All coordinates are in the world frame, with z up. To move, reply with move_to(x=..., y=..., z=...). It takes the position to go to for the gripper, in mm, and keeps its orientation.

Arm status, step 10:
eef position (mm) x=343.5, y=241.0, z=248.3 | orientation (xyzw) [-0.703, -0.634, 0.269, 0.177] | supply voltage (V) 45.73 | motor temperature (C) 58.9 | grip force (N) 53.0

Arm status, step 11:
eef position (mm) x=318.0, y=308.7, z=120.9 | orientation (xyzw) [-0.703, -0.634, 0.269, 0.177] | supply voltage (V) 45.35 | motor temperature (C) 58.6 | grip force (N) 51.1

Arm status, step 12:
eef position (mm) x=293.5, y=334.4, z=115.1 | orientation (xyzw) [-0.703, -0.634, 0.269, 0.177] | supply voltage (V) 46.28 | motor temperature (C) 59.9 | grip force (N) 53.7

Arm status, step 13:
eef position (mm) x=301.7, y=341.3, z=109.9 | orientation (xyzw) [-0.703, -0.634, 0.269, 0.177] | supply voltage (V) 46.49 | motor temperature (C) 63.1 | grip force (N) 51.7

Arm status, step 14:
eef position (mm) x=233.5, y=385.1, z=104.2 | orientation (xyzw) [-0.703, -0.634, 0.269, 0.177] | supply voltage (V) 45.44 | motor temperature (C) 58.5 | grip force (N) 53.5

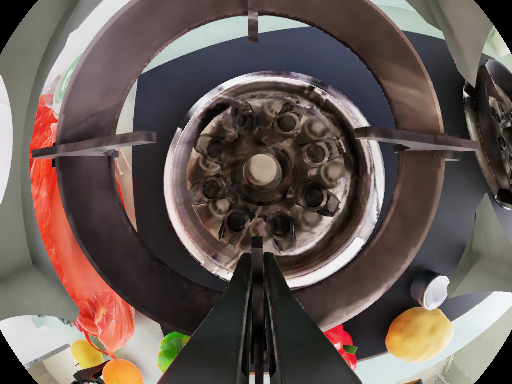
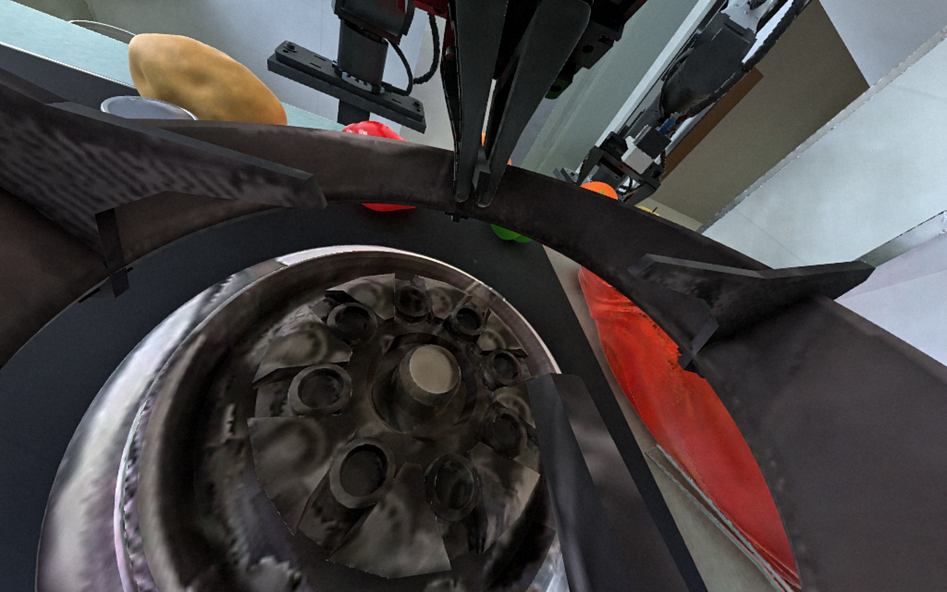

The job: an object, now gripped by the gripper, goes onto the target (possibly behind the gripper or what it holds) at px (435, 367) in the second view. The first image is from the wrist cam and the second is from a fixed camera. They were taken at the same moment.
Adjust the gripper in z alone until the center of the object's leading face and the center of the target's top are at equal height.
move_to(x=233.5, y=385.1, z=64.8)
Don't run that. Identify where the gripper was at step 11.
x=318.0, y=308.7, z=120.9
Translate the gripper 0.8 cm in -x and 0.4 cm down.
move_to(x=225.5, y=385.1, z=100.2)
